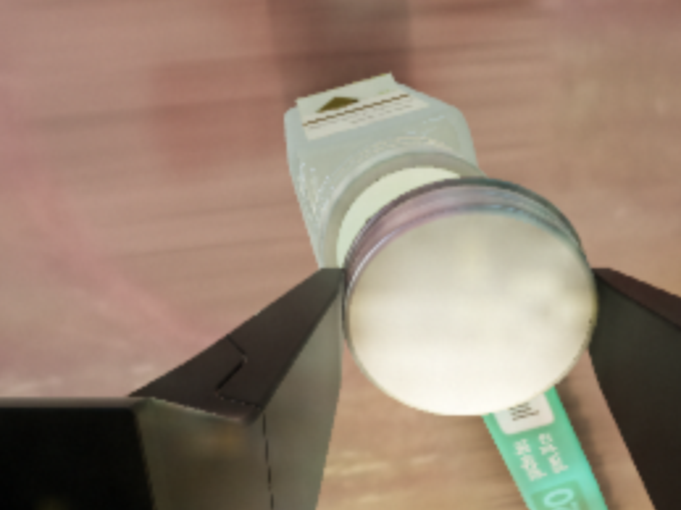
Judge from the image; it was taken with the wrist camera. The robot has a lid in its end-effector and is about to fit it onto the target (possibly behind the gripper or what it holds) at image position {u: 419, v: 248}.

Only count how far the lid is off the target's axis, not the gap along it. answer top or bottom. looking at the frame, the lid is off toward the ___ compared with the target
bottom
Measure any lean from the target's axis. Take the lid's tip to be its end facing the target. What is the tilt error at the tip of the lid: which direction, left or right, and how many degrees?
Right, 10.4°
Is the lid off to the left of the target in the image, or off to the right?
It's off to the right.
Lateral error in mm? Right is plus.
5.2 mm
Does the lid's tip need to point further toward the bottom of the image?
Yes
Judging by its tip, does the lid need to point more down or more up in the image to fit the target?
down
